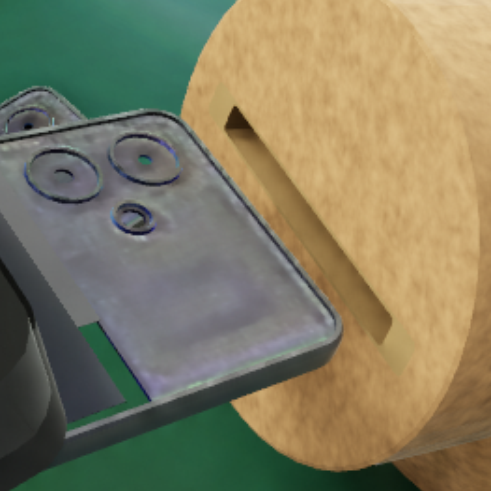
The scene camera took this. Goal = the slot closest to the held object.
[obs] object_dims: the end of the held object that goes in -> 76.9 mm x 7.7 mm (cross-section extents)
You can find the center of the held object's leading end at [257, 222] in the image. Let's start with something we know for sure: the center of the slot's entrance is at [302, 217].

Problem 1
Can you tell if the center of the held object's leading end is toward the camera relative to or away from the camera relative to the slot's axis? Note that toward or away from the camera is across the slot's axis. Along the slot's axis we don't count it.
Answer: Toward

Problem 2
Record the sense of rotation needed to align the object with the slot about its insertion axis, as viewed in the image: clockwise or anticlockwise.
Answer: anticlockwise

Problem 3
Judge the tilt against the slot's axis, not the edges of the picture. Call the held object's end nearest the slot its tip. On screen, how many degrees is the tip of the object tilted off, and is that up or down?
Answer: 9°, up

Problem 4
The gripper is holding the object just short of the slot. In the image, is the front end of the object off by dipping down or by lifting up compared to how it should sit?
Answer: up

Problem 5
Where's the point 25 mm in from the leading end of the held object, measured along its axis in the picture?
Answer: [163, 248]

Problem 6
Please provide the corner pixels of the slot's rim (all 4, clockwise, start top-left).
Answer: [234, 103], [394, 320], [379, 347], [223, 129]

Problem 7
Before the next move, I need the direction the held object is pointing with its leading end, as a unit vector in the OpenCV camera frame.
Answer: [0.74, -0.17, 0.65]

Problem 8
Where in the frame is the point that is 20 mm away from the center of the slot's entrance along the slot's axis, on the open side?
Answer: [232, 223]

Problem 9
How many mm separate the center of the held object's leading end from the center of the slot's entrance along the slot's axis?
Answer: 19.6 mm

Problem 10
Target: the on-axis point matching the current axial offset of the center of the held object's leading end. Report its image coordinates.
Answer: [234, 223]

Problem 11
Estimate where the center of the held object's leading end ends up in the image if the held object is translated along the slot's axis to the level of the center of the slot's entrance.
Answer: [325, 215]
